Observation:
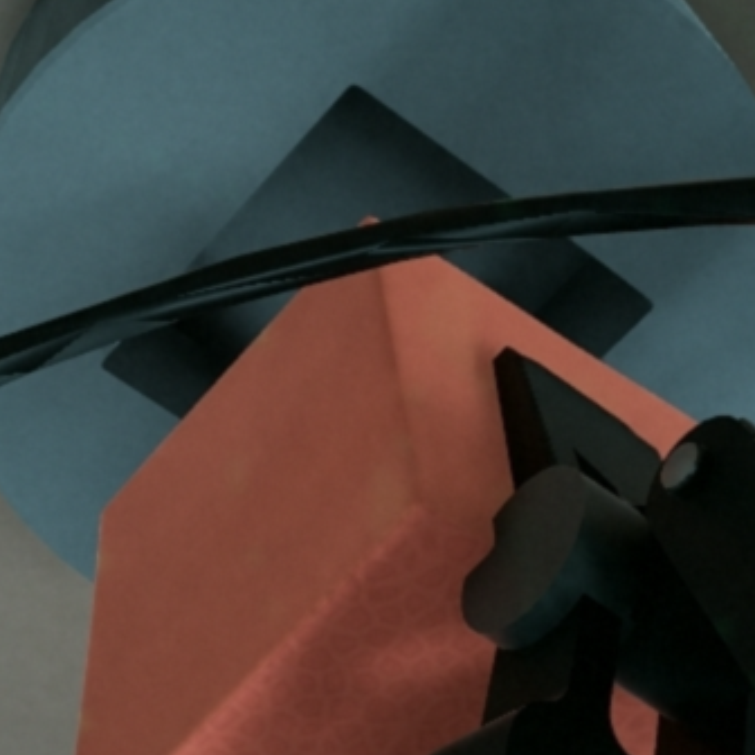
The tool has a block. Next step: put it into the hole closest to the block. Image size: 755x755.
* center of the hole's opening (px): [377, 335]
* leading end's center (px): [402, 470]
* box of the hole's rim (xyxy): [98, 75, 657, 556]
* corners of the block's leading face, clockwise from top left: [369, 201], [707, 427], [428, 692], [97, 512]
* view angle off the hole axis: 31.9°
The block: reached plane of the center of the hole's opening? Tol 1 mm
no
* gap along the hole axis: 29 mm
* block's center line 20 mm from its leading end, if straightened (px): [417, 563]
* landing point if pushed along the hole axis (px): [383, 357]
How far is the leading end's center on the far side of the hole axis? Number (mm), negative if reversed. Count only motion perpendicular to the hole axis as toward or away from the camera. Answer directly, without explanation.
4
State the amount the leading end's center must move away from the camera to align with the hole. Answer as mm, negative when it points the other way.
-4
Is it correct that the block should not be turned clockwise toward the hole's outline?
No
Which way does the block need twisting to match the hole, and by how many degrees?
Clockwise, 1.9°
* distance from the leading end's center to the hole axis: 4 mm
